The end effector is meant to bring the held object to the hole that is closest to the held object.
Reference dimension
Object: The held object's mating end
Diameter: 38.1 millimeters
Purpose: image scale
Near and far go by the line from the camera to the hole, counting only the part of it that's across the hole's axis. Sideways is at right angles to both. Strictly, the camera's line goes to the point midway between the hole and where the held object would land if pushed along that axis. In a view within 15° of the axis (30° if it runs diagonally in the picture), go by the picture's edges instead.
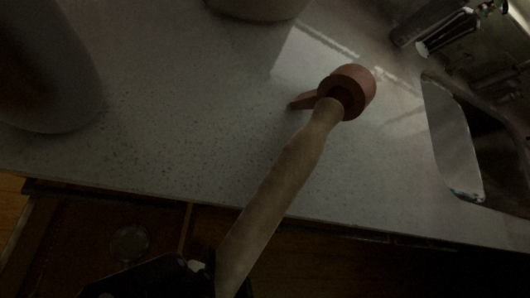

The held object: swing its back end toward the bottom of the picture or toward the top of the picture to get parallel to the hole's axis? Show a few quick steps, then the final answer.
Leading end at (330, 108)
50 mm back along its center line: (314, 134)
If it were straight, that would be at (309, 129)
The difference has a component of 6.7 px toward the bottom of the picture
At about 0.88 px/mm, that's 6.7 / 0.88 = 7.6 mm
Its back end leans asin(7.6 / 50) = 9° that way, so its leading end points toward the top of the picture
So: up

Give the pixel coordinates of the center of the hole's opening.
(338, 99)

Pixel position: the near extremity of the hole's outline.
(348, 89)

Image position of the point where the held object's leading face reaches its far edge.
(323, 115)

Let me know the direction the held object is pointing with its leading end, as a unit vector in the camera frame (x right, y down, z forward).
[0.53, -0.68, 0.50]

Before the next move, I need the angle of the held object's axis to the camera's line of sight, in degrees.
41°

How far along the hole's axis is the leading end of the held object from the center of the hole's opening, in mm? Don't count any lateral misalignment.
27.6 mm

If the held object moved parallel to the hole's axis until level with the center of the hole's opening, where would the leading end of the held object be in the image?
(340, 98)
